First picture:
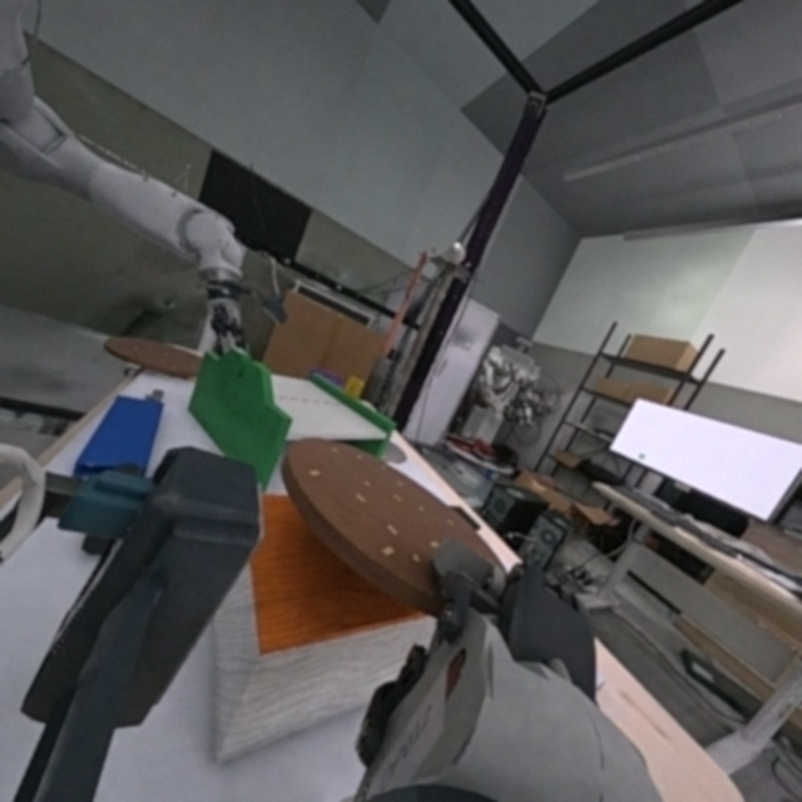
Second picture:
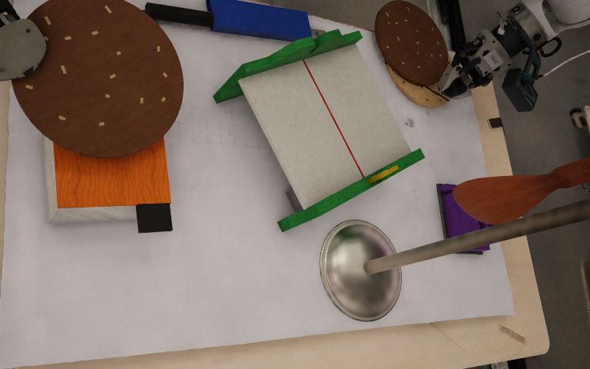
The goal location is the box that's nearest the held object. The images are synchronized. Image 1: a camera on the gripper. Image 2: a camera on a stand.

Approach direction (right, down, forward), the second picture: [-0.51, 0.28, 0.81]
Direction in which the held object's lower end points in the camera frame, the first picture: [-0.53, 0.85, 0.02]
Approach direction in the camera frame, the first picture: [-0.40, 0.90, 0.17]
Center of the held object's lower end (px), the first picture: x=395, y=515
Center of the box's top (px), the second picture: x=109, y=112
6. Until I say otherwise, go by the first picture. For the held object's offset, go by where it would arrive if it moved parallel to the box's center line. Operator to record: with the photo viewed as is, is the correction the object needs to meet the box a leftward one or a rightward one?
Rightward
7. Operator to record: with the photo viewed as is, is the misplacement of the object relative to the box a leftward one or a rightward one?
Leftward
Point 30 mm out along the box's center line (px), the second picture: x=115, y=100
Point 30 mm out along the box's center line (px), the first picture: x=407, y=512
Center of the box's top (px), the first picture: x=392, y=544
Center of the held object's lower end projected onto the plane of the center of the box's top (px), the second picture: x=95, y=92
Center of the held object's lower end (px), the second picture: x=102, y=76
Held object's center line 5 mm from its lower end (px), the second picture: x=103, y=75
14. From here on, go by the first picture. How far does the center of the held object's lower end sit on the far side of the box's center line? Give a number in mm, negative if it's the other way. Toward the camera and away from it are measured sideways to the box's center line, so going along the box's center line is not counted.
-25
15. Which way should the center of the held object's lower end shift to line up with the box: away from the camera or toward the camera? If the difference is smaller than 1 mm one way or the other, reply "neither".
Away
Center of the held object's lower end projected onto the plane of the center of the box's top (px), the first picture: x=375, y=559
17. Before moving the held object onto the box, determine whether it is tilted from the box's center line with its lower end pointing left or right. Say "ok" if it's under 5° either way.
Left
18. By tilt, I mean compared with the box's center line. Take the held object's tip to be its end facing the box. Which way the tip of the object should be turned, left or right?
It should be turned to the right.
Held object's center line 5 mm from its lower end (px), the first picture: x=399, y=509
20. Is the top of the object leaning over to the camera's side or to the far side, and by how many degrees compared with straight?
To the far side, 9 degrees.
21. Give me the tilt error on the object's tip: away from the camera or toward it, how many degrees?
Toward the camera, 9°
